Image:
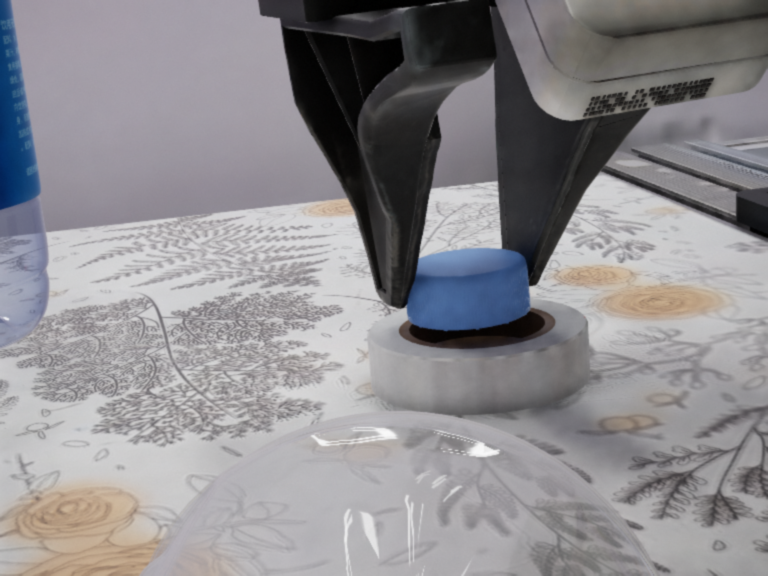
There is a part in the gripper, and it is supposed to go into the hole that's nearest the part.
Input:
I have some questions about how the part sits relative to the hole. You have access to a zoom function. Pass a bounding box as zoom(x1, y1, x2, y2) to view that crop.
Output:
zoom(380, 160, 660, 440)
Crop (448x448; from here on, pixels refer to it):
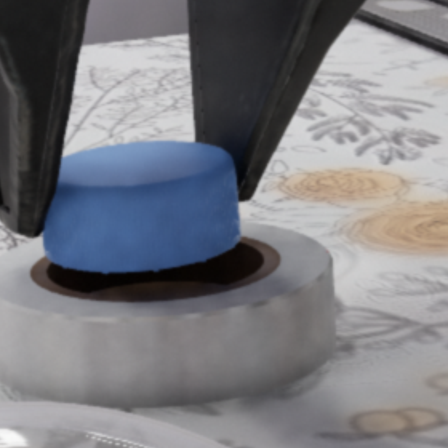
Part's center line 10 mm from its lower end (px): (137, 186)
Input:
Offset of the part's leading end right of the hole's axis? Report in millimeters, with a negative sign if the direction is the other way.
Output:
-1.8
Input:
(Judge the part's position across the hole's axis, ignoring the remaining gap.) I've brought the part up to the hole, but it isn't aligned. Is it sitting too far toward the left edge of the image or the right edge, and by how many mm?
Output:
The left edge, 1.8 mm
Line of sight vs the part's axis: 74°
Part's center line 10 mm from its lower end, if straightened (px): (138, 185)
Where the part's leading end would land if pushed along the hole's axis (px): (143, 263)
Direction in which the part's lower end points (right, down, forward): [0.10, 0.96, 0.25]
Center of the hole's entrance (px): (154, 264)
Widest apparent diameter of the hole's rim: 217 px
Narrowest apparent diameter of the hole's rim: 61 px
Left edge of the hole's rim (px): (46, 271)
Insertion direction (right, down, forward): [0.08, 0.97, 0.25]
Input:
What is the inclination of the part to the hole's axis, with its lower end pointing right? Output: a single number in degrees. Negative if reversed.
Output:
1
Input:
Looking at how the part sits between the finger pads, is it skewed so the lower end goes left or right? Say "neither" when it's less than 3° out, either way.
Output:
neither
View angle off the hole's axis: 74°
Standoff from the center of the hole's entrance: 3.3 mm
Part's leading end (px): (142, 244)
